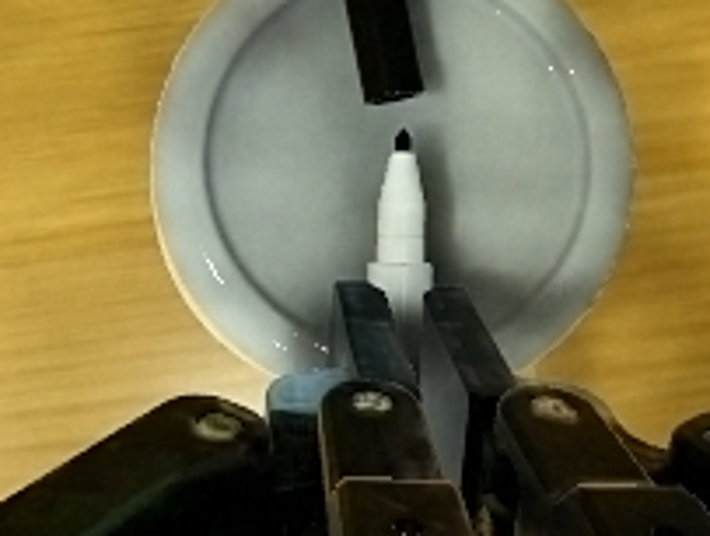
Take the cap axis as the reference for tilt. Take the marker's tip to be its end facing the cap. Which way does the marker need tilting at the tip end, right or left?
Left
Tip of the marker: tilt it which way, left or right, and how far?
12° to the left
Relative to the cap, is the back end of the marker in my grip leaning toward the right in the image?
No
